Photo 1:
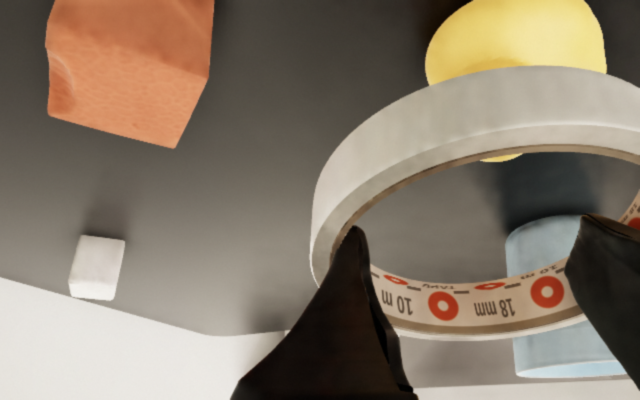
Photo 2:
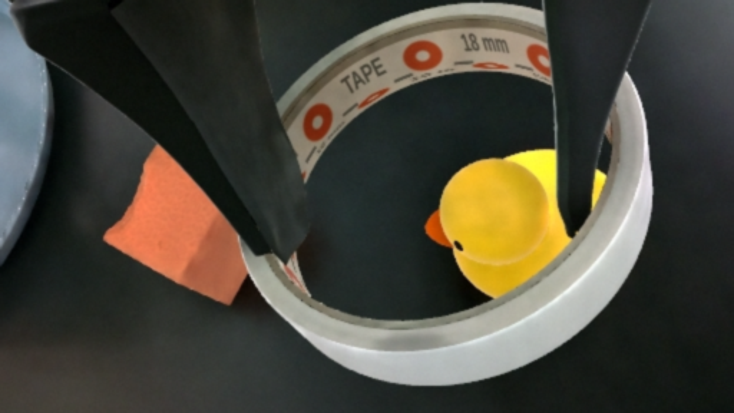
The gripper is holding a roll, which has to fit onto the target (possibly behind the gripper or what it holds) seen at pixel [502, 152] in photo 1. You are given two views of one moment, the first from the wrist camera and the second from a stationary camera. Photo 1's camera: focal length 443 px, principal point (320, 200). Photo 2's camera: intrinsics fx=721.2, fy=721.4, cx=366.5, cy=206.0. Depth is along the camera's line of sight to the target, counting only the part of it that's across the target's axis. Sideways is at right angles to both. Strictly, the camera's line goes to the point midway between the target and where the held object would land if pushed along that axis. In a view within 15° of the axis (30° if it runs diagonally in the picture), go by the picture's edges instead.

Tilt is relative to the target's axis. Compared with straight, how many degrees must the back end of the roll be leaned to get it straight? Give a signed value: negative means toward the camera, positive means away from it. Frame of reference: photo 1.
+13.1°

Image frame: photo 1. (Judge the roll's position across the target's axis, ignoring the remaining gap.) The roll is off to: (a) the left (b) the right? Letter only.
a

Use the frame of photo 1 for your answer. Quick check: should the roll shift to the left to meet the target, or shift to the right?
It should shift to the right.

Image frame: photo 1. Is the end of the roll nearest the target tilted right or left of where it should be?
left

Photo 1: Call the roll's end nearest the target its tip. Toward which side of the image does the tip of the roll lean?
Left

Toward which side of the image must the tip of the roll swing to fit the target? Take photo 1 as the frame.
Right

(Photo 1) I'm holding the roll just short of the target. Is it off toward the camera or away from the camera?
It's off away from the camera.
